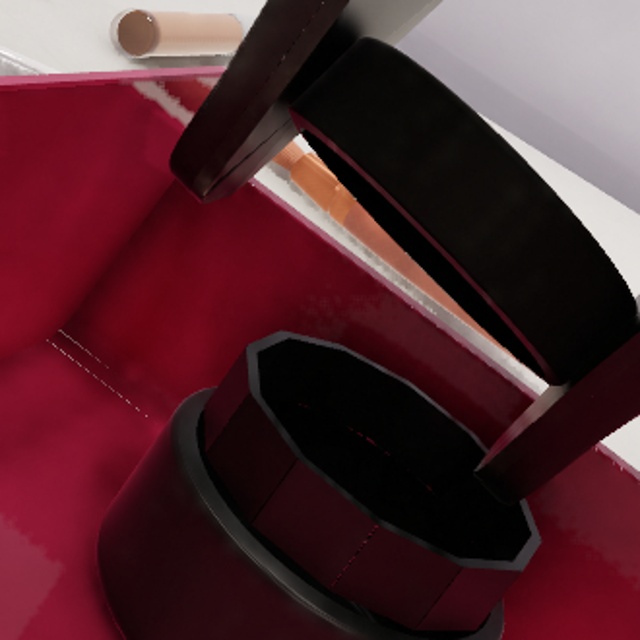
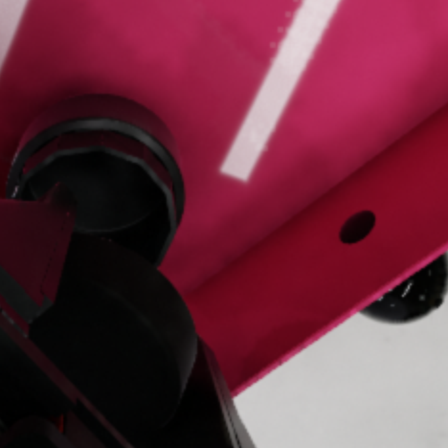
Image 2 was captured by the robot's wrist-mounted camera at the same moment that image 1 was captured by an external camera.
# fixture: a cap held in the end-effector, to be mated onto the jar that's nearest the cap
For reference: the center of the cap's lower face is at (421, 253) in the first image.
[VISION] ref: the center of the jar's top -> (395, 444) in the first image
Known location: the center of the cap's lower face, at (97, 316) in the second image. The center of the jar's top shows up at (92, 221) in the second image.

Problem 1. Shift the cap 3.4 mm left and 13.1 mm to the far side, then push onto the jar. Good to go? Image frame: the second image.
Not yet. That move goes the wrong way. Swing the cap's back end 19.1 degrees right and 9.5 degrees to the near side, pivoting on its leading end. Shift the cap 3.4 mm left and 13.1 mm to the near side. Then slide it straight on.
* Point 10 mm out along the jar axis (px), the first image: (444, 378)
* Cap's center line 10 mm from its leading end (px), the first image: (480, 195)
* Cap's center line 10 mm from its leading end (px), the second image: (79, 349)
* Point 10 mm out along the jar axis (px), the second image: (89, 244)
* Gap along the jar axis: 18.2 mm
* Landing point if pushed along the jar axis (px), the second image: (101, 268)
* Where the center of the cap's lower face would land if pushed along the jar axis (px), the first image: (337, 370)

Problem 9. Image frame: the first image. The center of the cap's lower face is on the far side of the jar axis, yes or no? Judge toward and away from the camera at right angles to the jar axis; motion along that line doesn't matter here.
Yes
